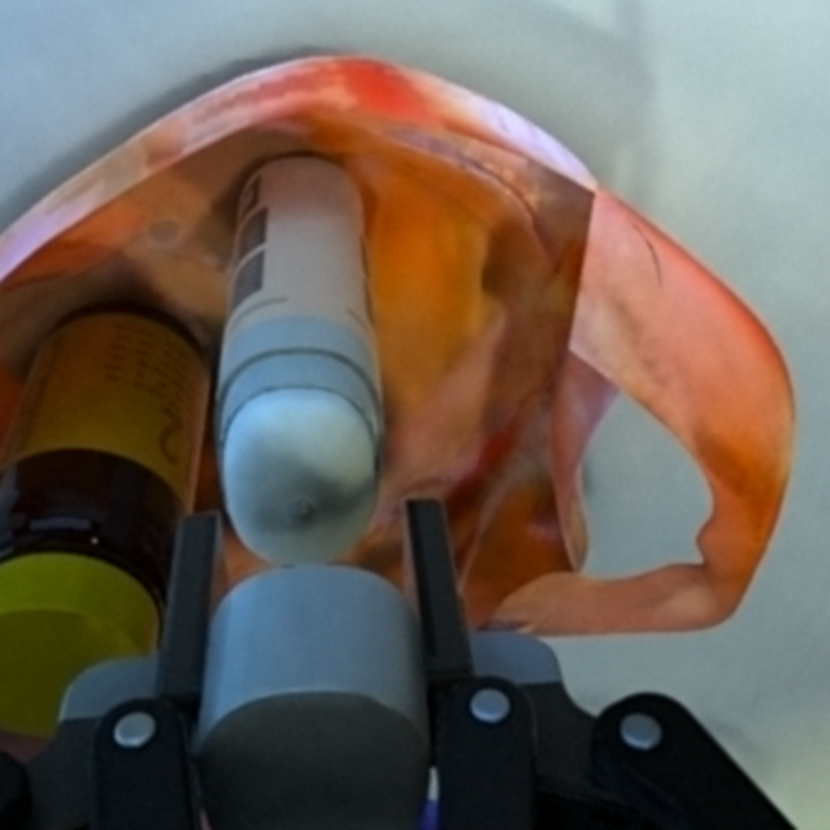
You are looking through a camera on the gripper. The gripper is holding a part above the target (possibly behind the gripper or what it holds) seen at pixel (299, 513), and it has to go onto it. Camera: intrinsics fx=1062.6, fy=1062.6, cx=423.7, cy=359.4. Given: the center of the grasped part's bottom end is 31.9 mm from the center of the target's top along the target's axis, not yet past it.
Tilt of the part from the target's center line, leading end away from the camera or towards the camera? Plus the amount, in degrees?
towards, 1°
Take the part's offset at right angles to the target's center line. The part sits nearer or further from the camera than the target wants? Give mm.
Further, 1.7 mm.
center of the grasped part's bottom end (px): (316, 666)
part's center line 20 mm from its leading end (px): (315, 787)
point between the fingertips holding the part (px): (314, 546)
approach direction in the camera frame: [-0.08, -0.57, 0.82]
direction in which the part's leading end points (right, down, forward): [-0.07, -0.58, 0.81]
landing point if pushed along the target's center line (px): (316, 520)
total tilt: 1°
